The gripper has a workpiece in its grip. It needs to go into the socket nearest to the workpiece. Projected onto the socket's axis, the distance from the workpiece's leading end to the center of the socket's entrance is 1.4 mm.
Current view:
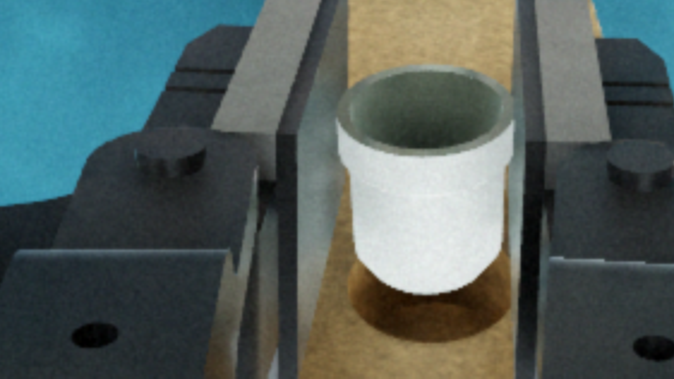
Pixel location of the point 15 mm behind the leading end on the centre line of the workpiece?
(427, 124)
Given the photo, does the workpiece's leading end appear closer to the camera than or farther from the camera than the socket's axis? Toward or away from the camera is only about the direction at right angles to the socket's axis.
farther
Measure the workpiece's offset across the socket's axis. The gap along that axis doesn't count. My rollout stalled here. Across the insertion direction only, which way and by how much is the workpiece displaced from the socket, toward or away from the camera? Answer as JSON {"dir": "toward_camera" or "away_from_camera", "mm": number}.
{"dir": "away_from_camera", "mm": 2.3}
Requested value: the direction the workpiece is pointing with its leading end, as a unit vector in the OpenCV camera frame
[-0.03, 0.90, 0.42]
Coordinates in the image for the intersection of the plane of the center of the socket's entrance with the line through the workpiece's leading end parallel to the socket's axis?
(428, 266)
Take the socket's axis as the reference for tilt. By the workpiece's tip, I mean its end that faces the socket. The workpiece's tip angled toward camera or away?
toward
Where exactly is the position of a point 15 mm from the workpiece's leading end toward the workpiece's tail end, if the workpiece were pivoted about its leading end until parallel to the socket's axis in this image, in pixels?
(428, 130)
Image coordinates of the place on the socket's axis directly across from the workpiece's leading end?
(433, 271)
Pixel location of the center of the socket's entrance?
(433, 282)
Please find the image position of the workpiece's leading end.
(428, 256)
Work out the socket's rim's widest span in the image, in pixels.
171 px
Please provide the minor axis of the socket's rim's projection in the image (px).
116 px
